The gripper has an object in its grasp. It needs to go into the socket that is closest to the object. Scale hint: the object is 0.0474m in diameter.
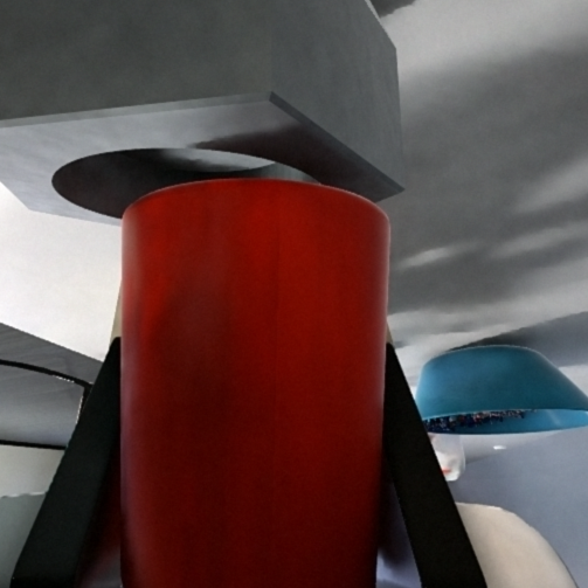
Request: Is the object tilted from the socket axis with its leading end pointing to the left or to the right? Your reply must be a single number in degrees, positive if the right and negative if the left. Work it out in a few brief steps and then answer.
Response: Leading end at (254, 226)
50 mm back along its center line: (248, 531)
If it were straight, that would be at (253, 519)
The difference has a component of 6.4 px to the left
At about 6.16 px/mm, that's 6.4 / 6.16 = 1.0 mm
Its rear end leans asin(1.0 / 50) = 1° that way, so its leading end points to the right
=> 1

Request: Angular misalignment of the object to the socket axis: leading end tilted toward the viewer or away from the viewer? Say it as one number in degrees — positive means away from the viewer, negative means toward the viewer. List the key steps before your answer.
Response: Leading end at (254, 226)
50 mm back along its center line: (248, 531)
If it were straight, that would be at (253, 519)
The difference has a component of 12.8 px toward the viewer
At about 3.84 px/mm, that's 12.8 / 3.84 = 3.3 mm
Its rear end leans asin(3.3 / 50) = 4° that way, so its leading end points away from the viewer
=> 4

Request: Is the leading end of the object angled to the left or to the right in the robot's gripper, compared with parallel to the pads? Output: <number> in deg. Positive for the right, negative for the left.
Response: 1

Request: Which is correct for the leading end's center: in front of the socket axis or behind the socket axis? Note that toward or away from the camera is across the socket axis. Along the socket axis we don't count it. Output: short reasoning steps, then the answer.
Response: Leading end at (254, 226), socket at (196, 202)
Gap along the axis ≈ 6.4 mm
Pushed straight in, it lands at (255, 193)
Its miss has a component of 10.4 px toward the viewer
Scale that way ≈ 1.43 px/mm
Offset = 10.4 / 1.43 = 7.3 mm
=> In front
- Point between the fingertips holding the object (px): (252, 364)
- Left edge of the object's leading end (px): (127, 220)
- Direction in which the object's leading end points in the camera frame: [0.02, -0.97, 0.23]
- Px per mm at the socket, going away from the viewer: 1.4
